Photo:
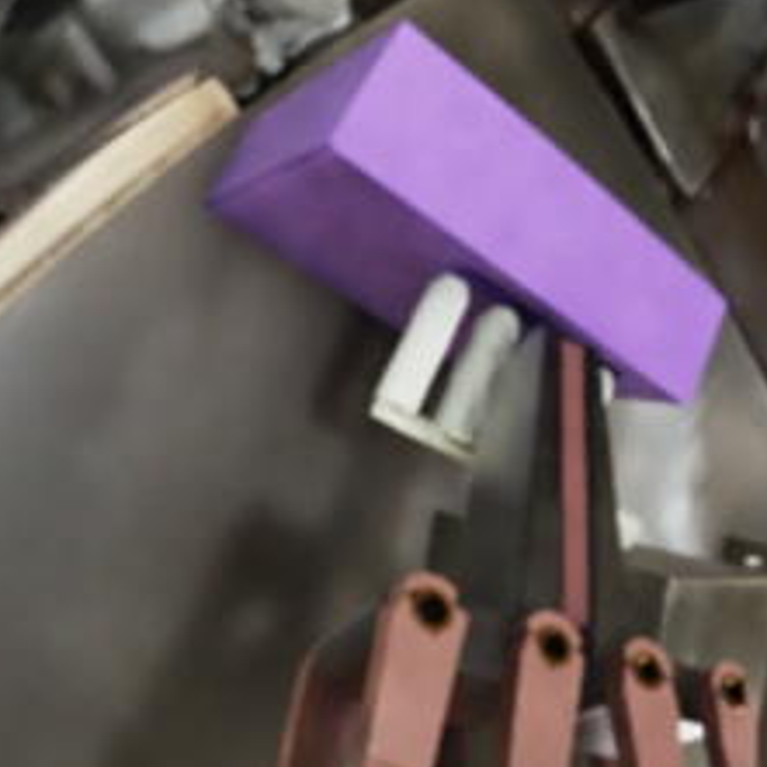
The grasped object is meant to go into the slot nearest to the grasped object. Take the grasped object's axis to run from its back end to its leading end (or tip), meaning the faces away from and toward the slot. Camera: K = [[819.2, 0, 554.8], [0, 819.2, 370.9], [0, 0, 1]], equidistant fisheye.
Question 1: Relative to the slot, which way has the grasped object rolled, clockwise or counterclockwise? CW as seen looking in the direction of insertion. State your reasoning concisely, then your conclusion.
Across its leading end, its midline runs from (438, 272) to (611, 378)
Matched to the slot, that would run from (448, 270) to (599, 378)
So it's rolled about 11° counterclockwise
Answer: Counterclockwise

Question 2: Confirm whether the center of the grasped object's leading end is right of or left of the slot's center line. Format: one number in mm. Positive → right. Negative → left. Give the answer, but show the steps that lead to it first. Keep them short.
Leading end at (529, 328), slot at (541, 325)
Gap along the axis ≈ 0.7 mm
Pushed straight in, it lands at (530, 325)
Its miss has a component of 9.7 px left
Scale that way ≈ 4.76 px/mm
Offset = 9.7 / 4.76 = 2.0 mm
Answer: -2.0

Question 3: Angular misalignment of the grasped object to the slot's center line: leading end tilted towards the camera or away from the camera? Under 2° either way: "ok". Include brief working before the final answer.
If it were straight, the grasped object would be seen about 73° from end-on
It's seen about 73° from end-on
Its back end leans 73 - 73 = 0°
Answer: ok

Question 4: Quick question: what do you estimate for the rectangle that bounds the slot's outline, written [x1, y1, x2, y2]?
[450, 263, 622, 378]

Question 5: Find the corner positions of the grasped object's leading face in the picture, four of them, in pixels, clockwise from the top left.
(432, 275), (445, 270), (620, 377), (602, 378)

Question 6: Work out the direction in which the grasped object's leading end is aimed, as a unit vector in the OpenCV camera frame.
[0.38, -0.89, 0.26]

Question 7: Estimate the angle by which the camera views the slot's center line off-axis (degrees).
73°

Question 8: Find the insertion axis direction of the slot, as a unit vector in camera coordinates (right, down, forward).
[0.38, -0.89, 0.25]
